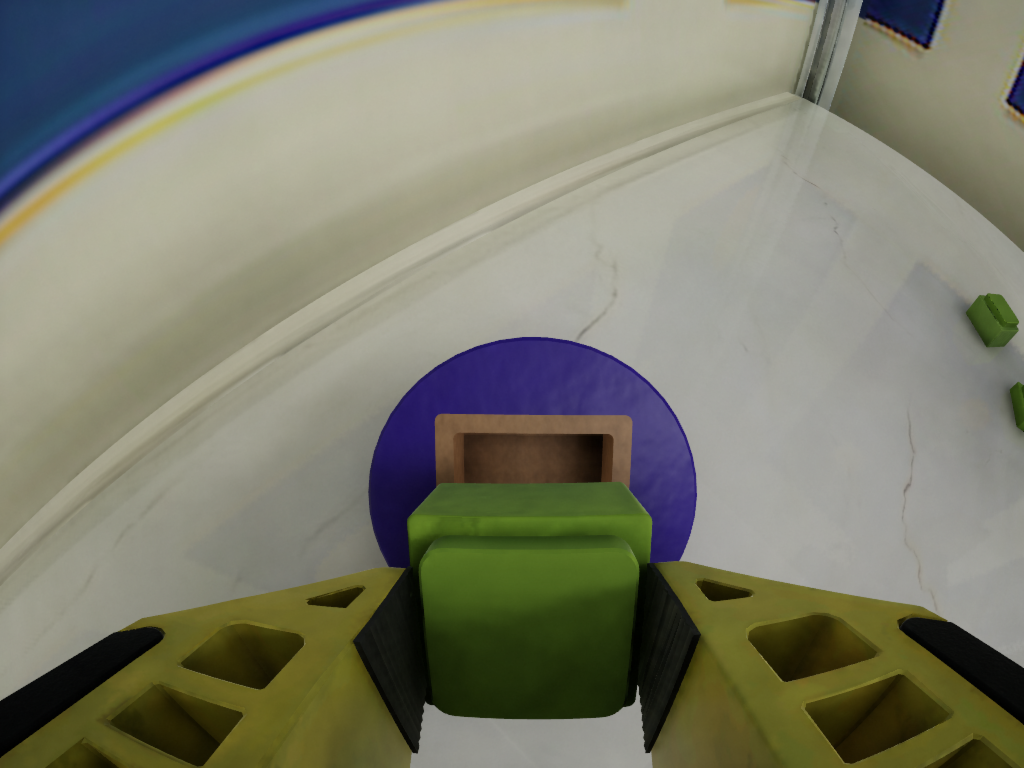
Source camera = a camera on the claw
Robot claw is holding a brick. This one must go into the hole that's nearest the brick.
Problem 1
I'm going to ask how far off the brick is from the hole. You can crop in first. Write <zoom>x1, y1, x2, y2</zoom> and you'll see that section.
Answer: <zoom>300, 350, 640, 690</zoom>
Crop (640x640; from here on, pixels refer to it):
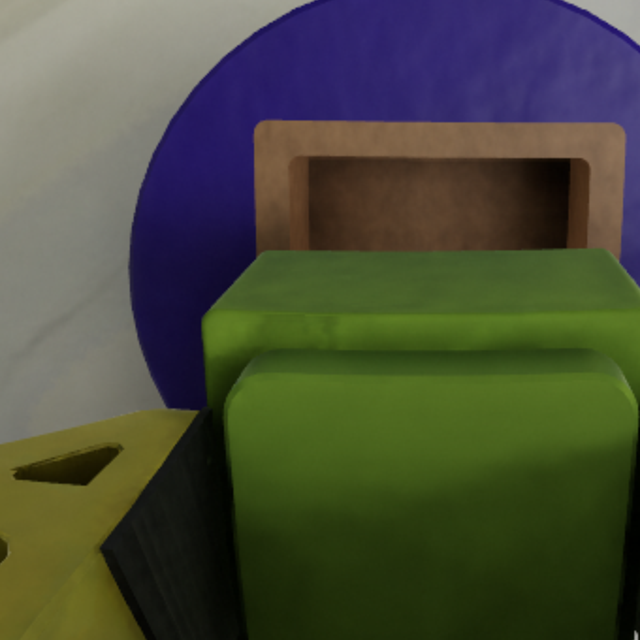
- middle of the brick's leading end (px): [435, 415]
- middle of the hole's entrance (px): [437, 301]
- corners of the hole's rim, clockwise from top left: [288, 155], [590, 157], [574, 429], [295, 426]
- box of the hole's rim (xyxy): [288, 155, 590, 429]
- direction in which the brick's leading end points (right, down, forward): [0.05, -0.02, 1.00]
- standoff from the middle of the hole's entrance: 20.8 mm
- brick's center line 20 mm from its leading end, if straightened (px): [433, 537]
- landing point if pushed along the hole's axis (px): [436, 334]

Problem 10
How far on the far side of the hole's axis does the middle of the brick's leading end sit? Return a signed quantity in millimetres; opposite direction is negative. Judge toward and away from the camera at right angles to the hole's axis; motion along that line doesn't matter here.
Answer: 4.0

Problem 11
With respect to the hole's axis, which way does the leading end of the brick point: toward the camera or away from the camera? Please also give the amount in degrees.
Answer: away, 3.1°

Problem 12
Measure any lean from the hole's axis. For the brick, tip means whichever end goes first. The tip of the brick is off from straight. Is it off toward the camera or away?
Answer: away

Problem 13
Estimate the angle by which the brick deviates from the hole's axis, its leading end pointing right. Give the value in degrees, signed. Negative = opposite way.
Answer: 0.5
